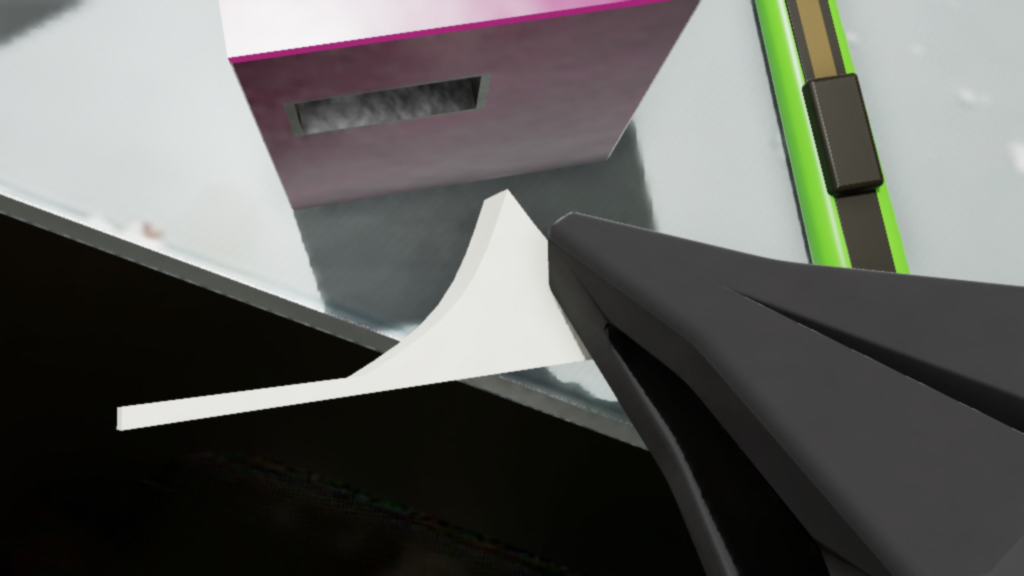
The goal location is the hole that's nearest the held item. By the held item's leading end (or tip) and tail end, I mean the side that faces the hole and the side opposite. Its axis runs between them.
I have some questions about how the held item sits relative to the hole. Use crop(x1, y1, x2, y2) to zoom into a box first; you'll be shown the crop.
crop(230, 0, 750, 520)
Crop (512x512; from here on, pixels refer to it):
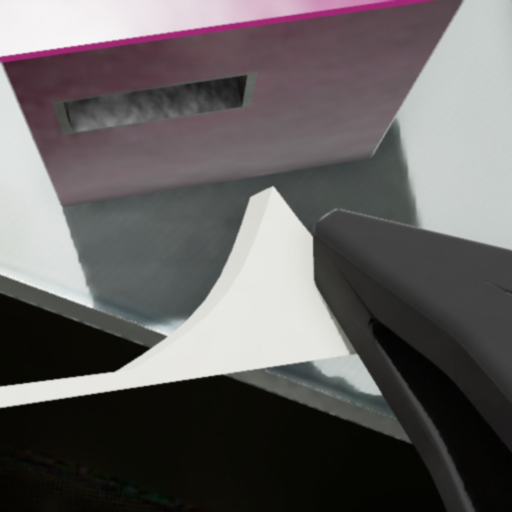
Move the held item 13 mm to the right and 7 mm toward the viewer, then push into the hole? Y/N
No. That move goes the wrong way. Swing the held item's tail end 2.7 degrees to the right and 6.4 degrees toward the viewer, pivoting on its leading end. Roll it 17.2 degrees anticlockwise, as seen from its tail end. Shift the held item 13 mm to the left and 7 mm toward the viewer. Then slide it straight in.
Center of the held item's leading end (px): x=262, y=191
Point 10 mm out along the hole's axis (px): x=168, y=170
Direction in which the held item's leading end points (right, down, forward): [-0.14, -0.99, 0.05]
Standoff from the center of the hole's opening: 14 mm
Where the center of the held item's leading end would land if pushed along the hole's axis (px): x=245, y=105
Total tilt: 6.9 degrees
